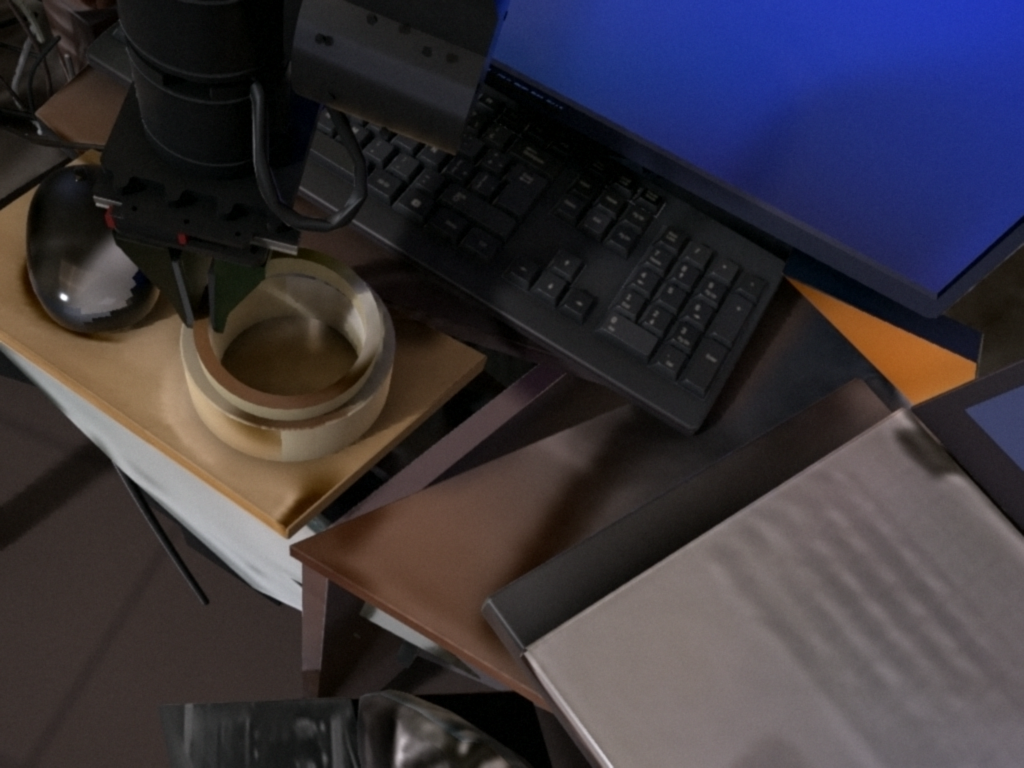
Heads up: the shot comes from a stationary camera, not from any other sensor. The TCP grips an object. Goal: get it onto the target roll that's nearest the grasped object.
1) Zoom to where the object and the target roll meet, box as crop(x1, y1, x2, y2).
crop(120, 170, 580, 630)
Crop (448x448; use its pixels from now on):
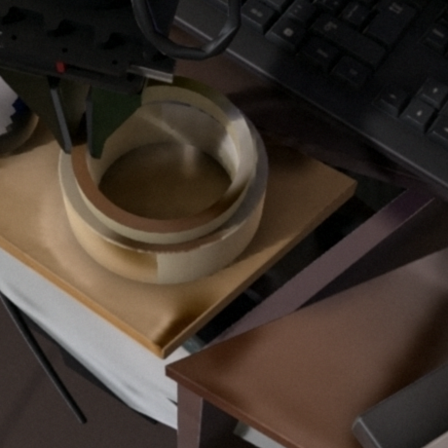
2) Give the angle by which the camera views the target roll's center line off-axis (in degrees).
32 degrees
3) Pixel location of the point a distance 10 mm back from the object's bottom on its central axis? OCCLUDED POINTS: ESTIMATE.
(164, 155)
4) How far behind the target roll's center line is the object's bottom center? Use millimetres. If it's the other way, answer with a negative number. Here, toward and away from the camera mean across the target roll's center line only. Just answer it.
-6
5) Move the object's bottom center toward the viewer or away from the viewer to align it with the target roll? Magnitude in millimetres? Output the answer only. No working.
away, 6 mm
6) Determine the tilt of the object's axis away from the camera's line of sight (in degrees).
25 degrees
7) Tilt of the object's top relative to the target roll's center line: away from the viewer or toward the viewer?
toward
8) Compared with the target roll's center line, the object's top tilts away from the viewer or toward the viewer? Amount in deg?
toward, 7 degrees
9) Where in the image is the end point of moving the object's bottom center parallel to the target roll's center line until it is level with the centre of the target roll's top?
(165, 171)
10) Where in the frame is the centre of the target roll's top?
(166, 162)
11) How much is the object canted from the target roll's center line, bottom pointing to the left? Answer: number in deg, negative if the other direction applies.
-1
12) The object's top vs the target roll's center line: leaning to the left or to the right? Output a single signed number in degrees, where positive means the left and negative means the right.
1
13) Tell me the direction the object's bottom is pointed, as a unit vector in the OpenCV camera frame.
[-0.21, 0.38, 0.90]
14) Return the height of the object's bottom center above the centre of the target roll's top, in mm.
8 mm
